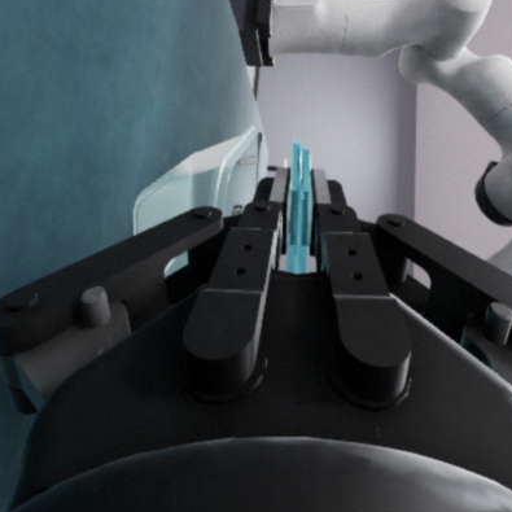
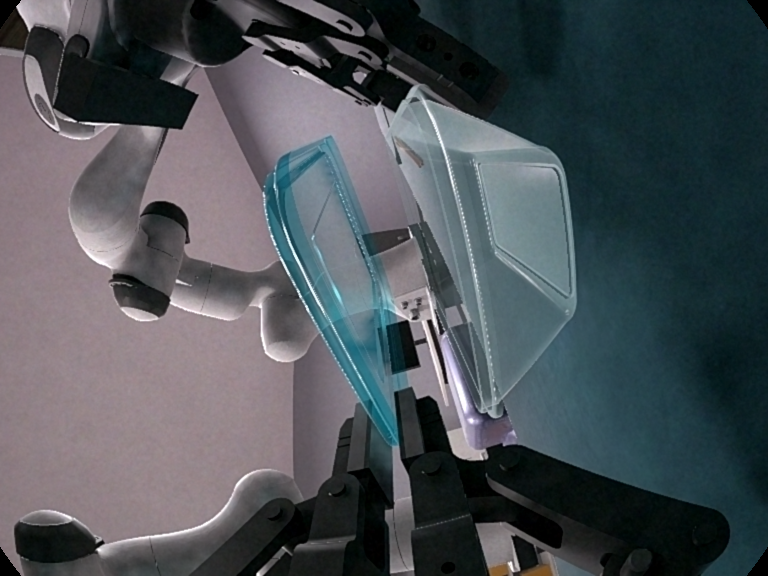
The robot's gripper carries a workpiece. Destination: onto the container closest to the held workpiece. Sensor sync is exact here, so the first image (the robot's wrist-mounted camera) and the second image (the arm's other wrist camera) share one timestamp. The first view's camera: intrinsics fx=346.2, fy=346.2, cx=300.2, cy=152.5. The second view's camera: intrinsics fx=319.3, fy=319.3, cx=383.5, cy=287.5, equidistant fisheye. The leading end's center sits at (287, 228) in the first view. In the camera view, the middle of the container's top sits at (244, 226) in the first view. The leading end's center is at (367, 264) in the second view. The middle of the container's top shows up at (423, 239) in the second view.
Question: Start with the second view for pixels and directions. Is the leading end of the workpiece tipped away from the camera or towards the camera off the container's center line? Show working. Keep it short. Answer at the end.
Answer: If it were straight, the workpiece would be seen about 96° from end-on
It's seen about 97° from end-on
Its back end leans 97 - 96 = 1° away from the camera, so its leading end points towards the camera
So: towards
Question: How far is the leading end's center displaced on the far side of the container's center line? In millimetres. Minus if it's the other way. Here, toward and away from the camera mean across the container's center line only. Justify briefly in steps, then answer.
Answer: The second view: leading end at (367, 264), container at (423, 239)
The first view: leading end at (287, 228), container at (244, 226)
Let g be the gap along the axis, d the offset away from the second view's camera, and s the offset downward in the second view
s ≈ 3.9 mm
In the second view it looks 27.5 mm out along the axis: 1.0 g + 0.09 d = 27.5
In the first view it looks -0.7 mm across the axis (down is positive): -0.66 d - 0.75 s = -0.7
Solving: g = 27.8 mm, d = -3.4 mm
So: -3.4
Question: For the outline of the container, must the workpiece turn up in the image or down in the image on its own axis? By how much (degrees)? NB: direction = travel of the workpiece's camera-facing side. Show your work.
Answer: Across its leading end, its midline runs from (318, 139) to (404, 356)
Matched to the container, that would run from (321, 139) to (406, 366)
So it's rolled about 8° down in the image
So: up, 8 degrees
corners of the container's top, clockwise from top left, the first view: (260, 126), (253, 251), (216, 394), (224, 174)
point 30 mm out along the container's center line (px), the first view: (290, 230)
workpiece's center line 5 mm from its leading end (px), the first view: (295, 228)
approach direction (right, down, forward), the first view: [-1.00, -0.08, -0.02]
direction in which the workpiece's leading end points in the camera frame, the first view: [-1.00, -0.04, -0.03]
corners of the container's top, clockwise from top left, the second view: (408, 83), (487, 434), (427, 289), (384, 137)
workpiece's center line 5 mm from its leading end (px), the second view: (357, 268)
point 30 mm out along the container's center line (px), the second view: (361, 257)
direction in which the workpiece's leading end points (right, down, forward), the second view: [0.95, -0.31, -0.10]
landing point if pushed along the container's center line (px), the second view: (426, 247)
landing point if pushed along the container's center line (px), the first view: (243, 225)
